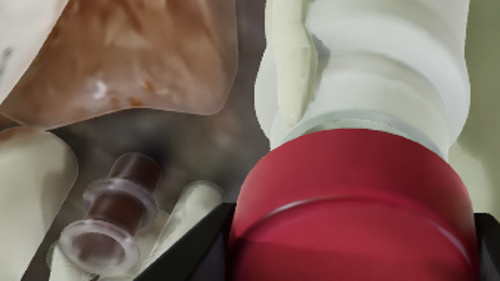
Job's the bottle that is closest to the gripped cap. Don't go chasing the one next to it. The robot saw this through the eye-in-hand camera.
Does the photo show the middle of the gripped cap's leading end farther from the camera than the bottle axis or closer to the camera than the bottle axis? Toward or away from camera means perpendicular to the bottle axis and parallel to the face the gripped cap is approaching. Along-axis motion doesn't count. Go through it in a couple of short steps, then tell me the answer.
Leading end at (354, 219), bottle at (354, 180)
Gap along the axis ≈ 12.1 mm
Pushed straight on, it lands at (357, 166)
Its miss has a component of 14.4 px closer to the camera
Scale that way ≈ 4.06 px/mm
Offset = 14.4 / 4.06 = 3.5 mm
So: Closer

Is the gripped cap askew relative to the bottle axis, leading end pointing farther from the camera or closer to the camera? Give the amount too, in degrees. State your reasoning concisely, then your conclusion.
Leading end at (354, 219)
10 mm back along its center line: (351, 270)
If it were straight, that would be at (351, 272)
The difference has a component of 1.6 px closer to the camera
At about 4.37 px/mm, that's 1.6 / 4.37 = 0.4 mm
Its rear end leans asin(0.4 / 10) = 2° that way, so its leading end points farther from the camera
So: Farther, 2°

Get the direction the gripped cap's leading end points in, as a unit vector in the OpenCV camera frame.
[0.04, -0.49, 0.87]

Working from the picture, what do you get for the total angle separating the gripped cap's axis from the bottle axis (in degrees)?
2°
